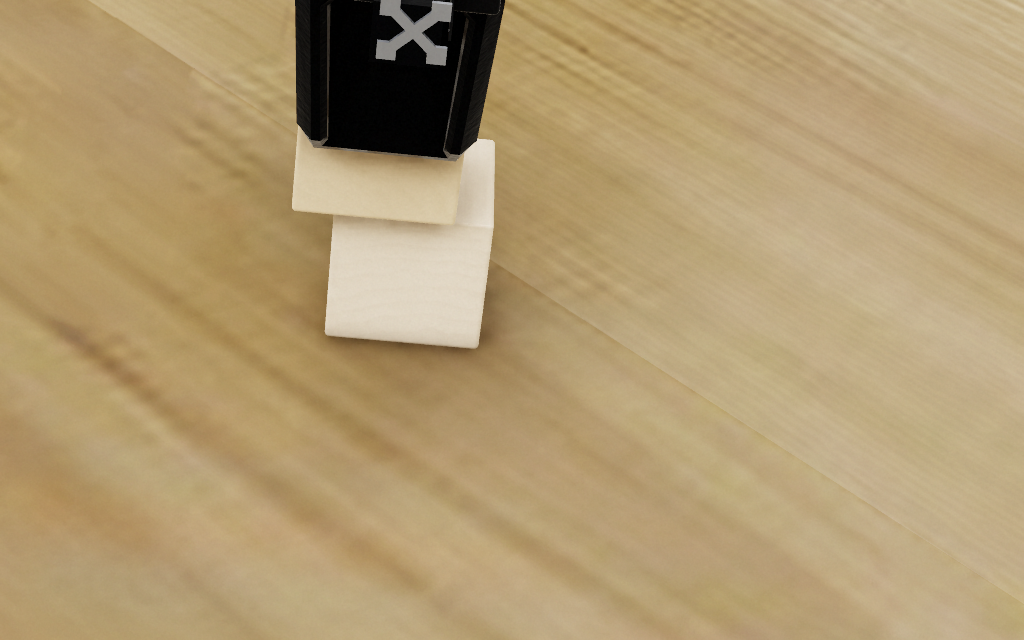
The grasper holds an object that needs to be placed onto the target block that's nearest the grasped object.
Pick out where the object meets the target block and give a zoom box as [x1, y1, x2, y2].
[180, 0, 580, 400]
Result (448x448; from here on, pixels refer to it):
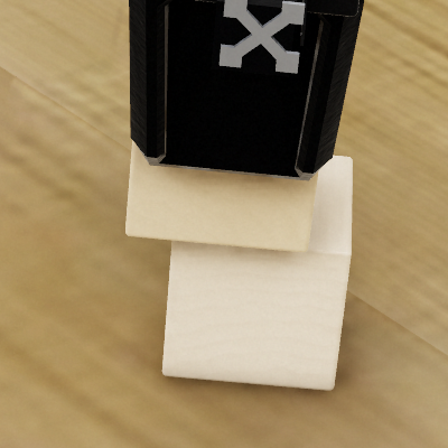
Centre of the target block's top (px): x=265, y=194
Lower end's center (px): x=219, y=194
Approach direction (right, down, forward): [-0.11, 0.79, 0.60]
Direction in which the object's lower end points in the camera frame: [-0.13, 0.78, 0.61]
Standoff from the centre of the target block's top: 3.2 mm
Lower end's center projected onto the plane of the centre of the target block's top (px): x=218, y=211
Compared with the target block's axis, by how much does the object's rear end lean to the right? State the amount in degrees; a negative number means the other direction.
+1
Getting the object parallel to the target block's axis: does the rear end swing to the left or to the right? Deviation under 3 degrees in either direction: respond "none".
none
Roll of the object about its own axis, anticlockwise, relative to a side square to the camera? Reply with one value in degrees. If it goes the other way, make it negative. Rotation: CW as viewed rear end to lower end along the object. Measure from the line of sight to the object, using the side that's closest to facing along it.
+2
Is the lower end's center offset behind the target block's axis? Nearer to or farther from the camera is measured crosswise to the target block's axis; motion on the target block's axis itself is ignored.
No
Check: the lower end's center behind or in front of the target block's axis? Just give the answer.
In front
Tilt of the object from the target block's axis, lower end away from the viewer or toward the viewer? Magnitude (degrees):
Away, 1 degree
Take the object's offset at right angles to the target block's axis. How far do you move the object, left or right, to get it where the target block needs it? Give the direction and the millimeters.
7.2 mm right
